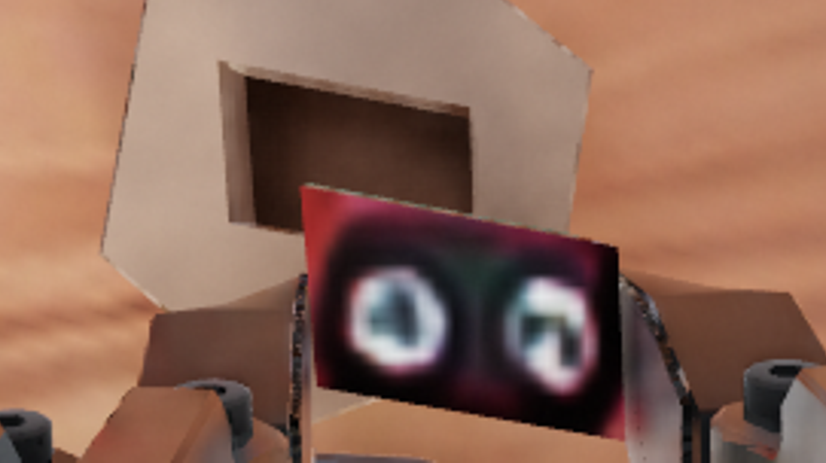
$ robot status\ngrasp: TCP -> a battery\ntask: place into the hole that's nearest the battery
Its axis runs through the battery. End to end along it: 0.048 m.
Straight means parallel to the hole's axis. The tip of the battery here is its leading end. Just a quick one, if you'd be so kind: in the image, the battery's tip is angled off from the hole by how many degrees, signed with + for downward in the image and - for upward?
-2°
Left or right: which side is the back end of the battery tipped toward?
Right
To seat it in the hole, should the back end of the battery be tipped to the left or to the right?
left
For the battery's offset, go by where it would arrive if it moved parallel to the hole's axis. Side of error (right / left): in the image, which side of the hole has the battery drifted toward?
Right
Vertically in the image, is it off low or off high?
Low
